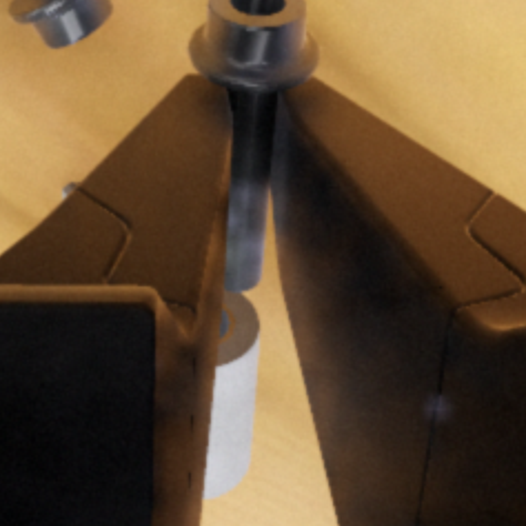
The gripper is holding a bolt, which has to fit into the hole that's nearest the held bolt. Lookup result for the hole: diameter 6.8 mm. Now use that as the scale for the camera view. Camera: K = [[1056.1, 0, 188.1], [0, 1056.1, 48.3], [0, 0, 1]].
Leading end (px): [236, 275]
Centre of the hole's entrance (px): [201, 322]
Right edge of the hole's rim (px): [230, 323]
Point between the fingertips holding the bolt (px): [236, 121]
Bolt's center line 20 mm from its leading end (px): [247, 137]
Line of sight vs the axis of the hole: 42.9 degrees
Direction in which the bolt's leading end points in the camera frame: [-0.03, 0.84, 0.54]
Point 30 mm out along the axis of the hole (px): [208, 123]
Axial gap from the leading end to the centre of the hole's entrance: 10.1 mm
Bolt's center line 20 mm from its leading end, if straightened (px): [244, 136]
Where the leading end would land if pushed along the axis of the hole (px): [232, 337]

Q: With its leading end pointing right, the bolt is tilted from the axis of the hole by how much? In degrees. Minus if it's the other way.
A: -0.8

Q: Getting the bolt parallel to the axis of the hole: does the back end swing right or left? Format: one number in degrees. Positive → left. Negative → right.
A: 0.8

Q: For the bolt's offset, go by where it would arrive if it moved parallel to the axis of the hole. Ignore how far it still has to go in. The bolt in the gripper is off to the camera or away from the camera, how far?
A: To the camera, 2.1 mm.

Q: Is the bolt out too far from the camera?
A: No
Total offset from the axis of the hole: 4.4 mm
